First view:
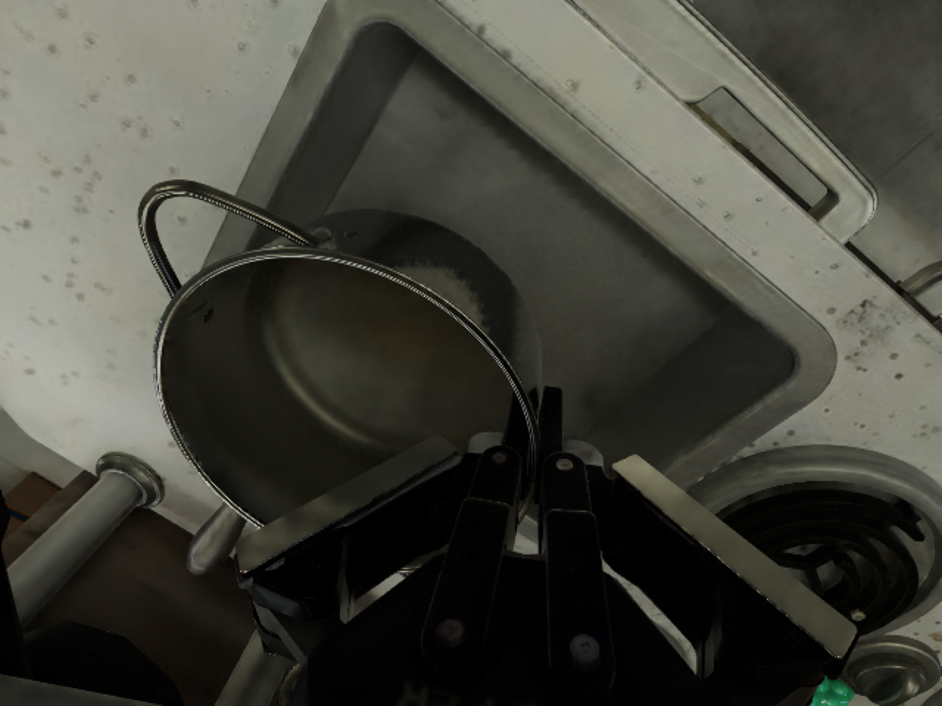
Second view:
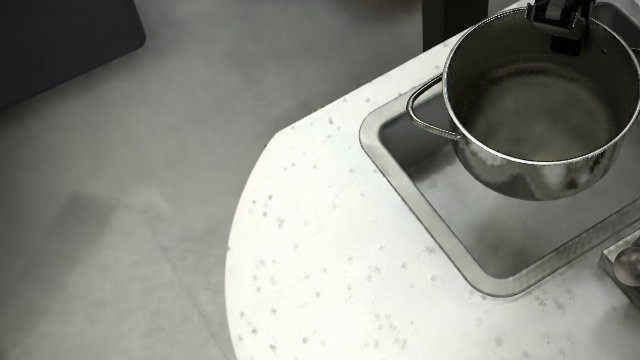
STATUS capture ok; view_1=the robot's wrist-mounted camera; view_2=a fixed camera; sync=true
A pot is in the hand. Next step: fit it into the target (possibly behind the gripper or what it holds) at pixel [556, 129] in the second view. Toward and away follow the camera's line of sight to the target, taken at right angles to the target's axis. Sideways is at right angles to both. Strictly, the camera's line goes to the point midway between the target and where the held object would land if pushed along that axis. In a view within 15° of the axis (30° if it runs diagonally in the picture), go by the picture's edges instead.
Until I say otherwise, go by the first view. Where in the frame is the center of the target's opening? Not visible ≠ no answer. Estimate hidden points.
(489, 333)
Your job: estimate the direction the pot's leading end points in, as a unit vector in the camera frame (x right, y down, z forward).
[0.21, -0.51, 0.84]
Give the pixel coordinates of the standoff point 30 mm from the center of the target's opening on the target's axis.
(477, 367)
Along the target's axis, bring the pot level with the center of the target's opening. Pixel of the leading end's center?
(421, 308)
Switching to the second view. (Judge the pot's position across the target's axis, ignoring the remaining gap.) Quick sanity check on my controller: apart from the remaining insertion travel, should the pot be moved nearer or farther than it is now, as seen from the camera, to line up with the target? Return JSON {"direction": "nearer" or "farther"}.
{"direction": "farther"}
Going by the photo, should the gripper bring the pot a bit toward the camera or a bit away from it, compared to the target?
A bit away from the camera, 29.9 mm.
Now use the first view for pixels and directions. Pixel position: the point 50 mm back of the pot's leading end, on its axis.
(353, 416)
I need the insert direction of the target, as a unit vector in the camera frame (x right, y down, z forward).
[0.19, -0.50, 0.84]
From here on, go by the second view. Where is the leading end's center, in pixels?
(534, 133)
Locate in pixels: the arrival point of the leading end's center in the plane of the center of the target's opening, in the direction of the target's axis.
(531, 160)
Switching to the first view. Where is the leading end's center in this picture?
(399, 344)
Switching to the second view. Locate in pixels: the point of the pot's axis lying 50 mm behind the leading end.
(540, 91)
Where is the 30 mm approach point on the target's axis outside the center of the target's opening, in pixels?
(560, 105)
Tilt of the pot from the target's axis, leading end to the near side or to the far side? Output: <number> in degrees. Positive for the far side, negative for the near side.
1
